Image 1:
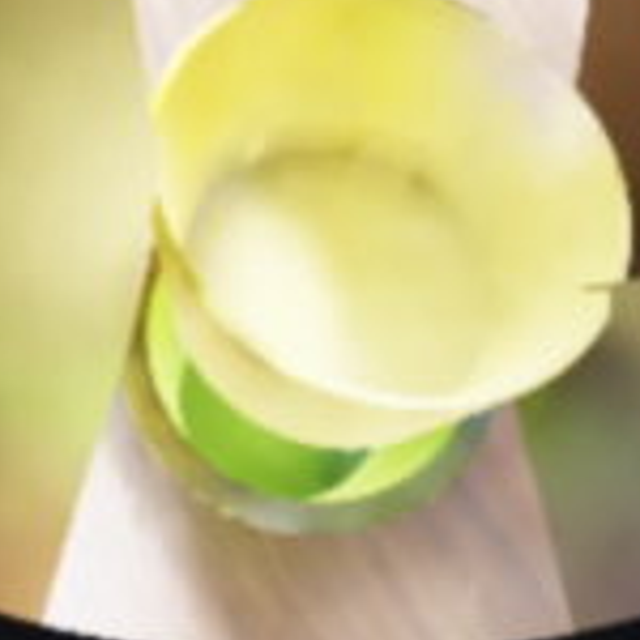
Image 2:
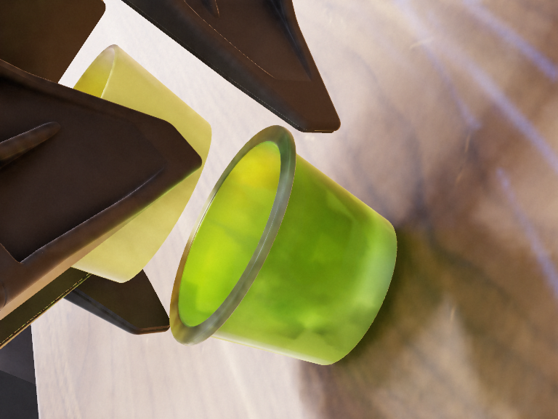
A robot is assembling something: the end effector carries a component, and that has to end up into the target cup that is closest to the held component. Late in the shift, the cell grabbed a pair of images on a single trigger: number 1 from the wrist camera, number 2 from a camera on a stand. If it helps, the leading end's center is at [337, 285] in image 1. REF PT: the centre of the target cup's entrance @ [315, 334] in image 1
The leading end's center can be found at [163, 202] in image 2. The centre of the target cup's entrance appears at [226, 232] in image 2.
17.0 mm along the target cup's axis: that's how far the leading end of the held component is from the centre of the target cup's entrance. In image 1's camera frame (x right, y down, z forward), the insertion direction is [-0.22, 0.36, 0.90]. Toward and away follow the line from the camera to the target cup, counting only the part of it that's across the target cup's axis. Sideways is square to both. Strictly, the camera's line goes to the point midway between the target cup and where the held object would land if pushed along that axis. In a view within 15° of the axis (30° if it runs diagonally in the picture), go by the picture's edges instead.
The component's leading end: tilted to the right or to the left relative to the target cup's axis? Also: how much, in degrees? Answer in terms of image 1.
0°
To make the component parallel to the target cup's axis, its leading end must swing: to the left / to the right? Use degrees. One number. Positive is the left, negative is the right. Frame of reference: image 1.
0
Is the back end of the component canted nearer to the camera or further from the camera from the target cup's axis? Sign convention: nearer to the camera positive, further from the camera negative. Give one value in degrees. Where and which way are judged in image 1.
-4
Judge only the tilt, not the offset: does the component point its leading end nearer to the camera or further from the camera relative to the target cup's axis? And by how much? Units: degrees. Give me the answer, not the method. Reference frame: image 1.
Nearer, 4°
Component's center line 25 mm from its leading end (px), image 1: [394, 180]
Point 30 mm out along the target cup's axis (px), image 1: [362, 245]
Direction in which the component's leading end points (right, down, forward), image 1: [-0.26, 0.42, 0.87]
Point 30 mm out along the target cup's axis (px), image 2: [113, 179]
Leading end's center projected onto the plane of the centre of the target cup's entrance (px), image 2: [226, 231]
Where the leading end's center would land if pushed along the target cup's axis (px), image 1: [313, 331]
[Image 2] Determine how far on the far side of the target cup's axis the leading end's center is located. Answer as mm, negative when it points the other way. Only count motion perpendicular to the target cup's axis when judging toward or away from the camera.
0
